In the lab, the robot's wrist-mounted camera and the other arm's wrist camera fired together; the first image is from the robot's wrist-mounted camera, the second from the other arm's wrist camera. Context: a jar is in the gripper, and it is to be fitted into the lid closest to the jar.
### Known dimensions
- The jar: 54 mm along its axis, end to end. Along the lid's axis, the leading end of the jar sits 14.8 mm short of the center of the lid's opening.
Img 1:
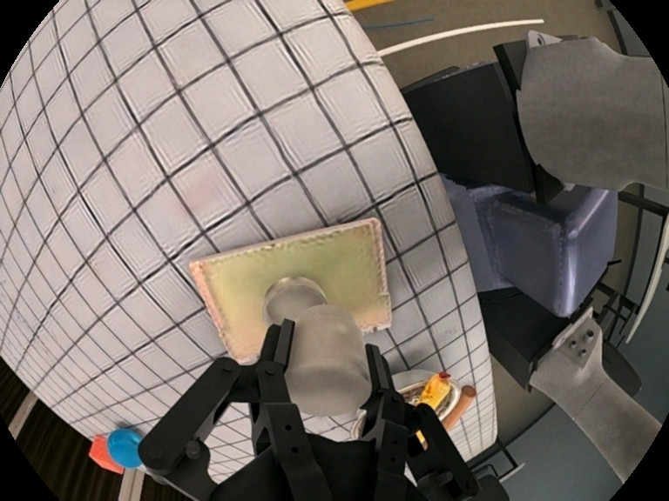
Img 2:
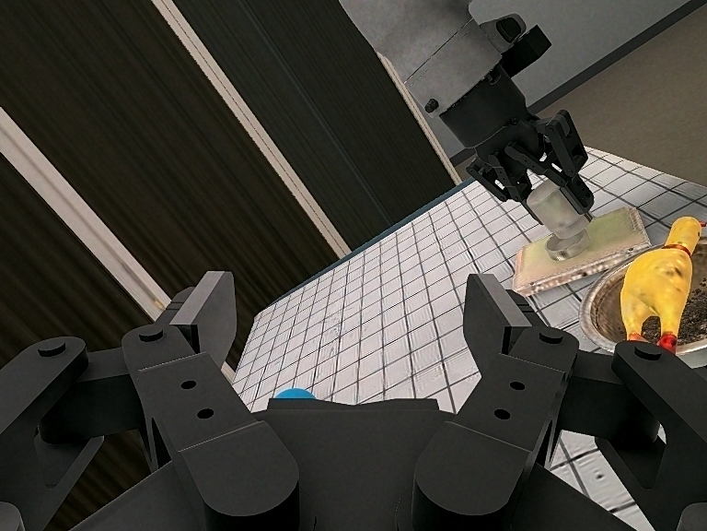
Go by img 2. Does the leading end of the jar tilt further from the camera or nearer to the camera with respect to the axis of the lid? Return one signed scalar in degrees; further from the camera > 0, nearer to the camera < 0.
-2.8
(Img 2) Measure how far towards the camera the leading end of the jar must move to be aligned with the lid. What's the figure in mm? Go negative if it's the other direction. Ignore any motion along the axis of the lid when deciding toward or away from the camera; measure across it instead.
-10.9
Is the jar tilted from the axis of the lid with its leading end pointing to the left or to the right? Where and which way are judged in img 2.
right
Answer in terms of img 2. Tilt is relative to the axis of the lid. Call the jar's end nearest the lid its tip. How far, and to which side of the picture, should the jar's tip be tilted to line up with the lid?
9.5° to the left
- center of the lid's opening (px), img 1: [295, 314]
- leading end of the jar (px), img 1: [325, 330]
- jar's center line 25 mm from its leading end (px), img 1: [325, 356]
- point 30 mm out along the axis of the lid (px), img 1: [299, 342]
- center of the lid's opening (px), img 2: [564, 239]
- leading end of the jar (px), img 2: [574, 225]
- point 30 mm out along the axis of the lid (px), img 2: [553, 217]
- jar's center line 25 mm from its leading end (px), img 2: [561, 208]
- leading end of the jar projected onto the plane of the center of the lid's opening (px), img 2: [580, 236]
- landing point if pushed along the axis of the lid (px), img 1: [321, 317]
